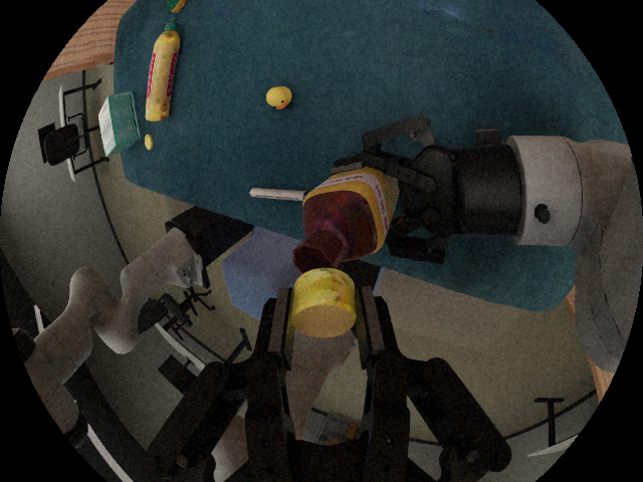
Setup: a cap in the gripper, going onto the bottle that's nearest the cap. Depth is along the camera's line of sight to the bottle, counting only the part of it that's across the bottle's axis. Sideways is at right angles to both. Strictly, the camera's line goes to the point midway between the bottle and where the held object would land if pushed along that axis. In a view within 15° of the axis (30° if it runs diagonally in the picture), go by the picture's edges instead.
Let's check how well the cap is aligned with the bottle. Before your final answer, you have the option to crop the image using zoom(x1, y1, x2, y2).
zoom(260, 230, 380, 350)
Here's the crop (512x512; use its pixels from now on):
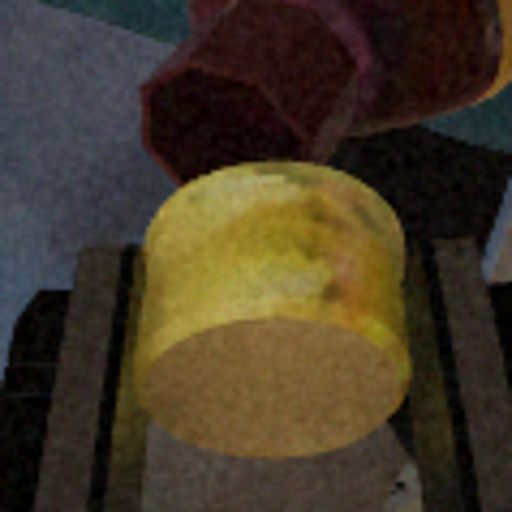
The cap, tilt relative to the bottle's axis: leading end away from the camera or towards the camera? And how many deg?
11° away
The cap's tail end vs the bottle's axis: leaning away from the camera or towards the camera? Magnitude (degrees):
11° towards
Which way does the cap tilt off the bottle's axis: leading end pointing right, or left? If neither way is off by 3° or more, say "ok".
Left
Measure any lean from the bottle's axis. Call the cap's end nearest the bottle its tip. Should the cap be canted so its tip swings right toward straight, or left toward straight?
Right
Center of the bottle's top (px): [222, 144]
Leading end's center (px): [274, 255]
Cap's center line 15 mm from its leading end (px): [275, 344]
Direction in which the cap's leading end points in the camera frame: [0.00, -0.54, 0.84]
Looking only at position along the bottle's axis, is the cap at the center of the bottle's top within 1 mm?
No
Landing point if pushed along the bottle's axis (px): [310, 195]
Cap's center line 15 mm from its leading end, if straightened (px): [224, 336]
